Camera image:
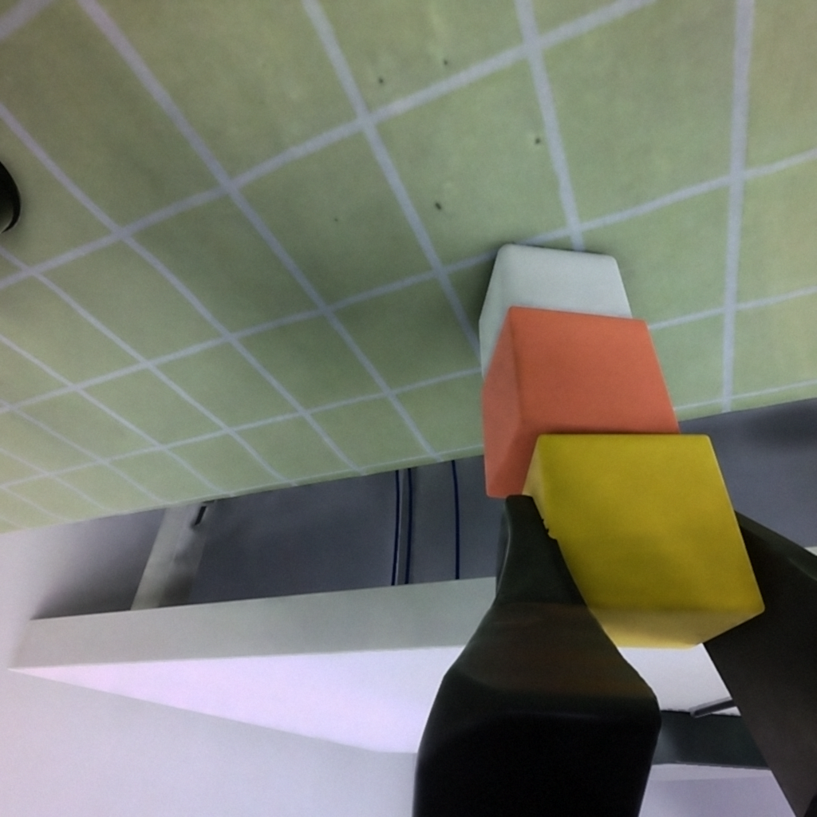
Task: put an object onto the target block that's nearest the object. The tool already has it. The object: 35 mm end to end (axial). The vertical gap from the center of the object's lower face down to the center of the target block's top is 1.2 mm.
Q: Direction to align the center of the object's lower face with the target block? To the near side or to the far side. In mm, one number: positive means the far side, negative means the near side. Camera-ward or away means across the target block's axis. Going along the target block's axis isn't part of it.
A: 0.4
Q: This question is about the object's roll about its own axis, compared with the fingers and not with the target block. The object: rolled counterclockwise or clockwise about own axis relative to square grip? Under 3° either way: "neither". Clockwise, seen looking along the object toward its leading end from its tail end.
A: counterclockwise
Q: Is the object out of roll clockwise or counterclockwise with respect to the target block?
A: counterclockwise
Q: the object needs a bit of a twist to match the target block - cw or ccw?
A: cw
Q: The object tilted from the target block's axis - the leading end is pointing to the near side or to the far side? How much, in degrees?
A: near side, 2.5°
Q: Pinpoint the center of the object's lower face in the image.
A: (602, 470)
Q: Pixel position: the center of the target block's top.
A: (574, 470)
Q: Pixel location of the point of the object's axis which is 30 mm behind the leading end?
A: (628, 605)
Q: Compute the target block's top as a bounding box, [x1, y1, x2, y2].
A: [485, 420, 685, 510]
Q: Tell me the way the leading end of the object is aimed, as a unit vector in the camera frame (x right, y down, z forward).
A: [0.03, -0.83, 0.56]
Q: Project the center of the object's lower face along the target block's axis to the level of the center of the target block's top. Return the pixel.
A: (601, 466)
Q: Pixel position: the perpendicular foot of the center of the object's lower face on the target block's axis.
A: (575, 475)
